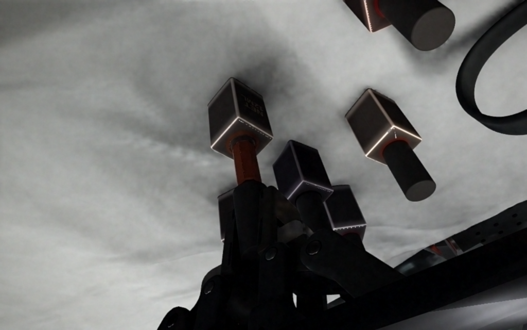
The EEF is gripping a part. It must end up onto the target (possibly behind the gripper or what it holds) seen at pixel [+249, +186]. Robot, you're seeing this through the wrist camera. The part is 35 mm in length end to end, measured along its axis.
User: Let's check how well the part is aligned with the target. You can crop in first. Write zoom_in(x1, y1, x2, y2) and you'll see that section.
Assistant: zoom_in(210, 150, 320, 260)
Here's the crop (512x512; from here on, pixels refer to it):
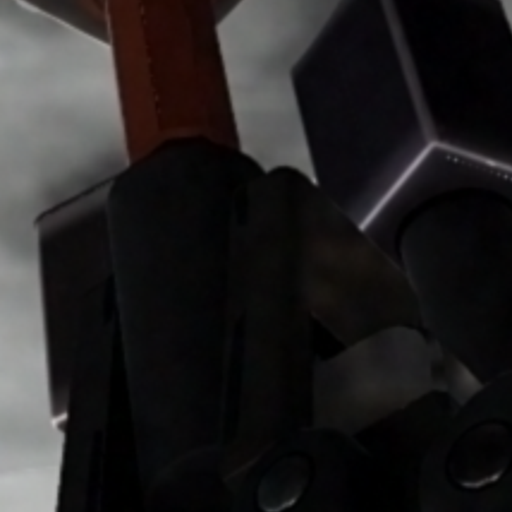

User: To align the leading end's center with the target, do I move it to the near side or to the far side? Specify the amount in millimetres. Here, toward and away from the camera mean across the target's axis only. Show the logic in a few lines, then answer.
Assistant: Leading end at (188, 197), target at (184, 167)
Gap along the axis ≈ 7.1 mm
Pushed straight on, it lands at (179, 148)
Its miss has a component of 19.5 px to the near side
Scale that way ≈ 6.65 px/mm
Offset = 19.5 / 6.65 = 2.9 mm
=> far side, 2.9 mm

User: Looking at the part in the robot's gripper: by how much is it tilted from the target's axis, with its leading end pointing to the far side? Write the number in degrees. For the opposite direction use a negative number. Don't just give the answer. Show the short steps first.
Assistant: If it were straight, the part would be seen about 47° from end-on
It's seen about 50° from end-on
Its rear end leans 50 - 47 = 3° to the far side, so its leading end points to the near side
=> -3

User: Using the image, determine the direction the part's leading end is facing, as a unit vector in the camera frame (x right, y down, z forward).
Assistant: [-0.15, -0.70, 0.70]

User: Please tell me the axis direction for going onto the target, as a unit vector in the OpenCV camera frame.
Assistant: [-0.15, -0.67, 0.73]

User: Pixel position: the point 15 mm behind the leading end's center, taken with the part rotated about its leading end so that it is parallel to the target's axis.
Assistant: (207, 310)
